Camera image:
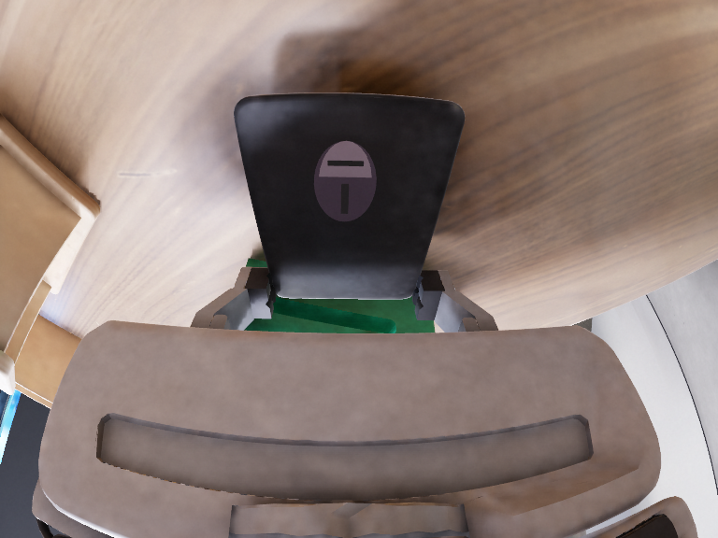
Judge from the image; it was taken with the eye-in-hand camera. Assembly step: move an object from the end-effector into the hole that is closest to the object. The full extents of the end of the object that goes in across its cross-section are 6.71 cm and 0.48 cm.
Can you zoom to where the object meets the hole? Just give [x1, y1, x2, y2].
[180, 60, 530, 410]
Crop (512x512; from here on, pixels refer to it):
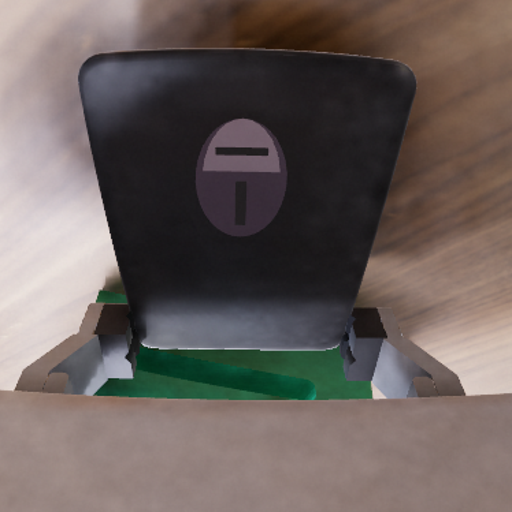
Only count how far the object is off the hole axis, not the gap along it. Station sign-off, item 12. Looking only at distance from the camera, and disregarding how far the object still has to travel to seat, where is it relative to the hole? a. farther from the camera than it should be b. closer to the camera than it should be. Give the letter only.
b
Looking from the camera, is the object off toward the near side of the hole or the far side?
Near side
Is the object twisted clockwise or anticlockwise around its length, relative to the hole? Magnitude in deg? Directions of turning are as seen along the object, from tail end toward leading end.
Anticlockwise, 3°
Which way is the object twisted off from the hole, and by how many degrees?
Counterclockwise, 3°
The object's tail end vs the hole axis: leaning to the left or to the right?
Left
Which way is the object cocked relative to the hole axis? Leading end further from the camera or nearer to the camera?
Further
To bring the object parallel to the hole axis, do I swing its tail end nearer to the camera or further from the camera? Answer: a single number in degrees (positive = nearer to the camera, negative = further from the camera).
-8
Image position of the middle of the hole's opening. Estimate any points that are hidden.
(224, 375)
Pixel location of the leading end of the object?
(240, 346)
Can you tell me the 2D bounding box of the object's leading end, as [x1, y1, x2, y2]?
[146, 340, 334, 351]
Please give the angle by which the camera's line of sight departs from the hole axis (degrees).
34°
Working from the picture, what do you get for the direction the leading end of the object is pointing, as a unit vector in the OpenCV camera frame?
[-0.05, 0.61, 0.79]
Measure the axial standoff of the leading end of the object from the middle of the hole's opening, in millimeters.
21.6 mm
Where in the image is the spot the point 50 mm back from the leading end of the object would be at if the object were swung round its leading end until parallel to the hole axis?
(292, 237)
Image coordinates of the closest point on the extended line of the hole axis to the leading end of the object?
(240, 342)
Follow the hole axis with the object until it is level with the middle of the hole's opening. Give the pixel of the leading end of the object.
(224, 379)
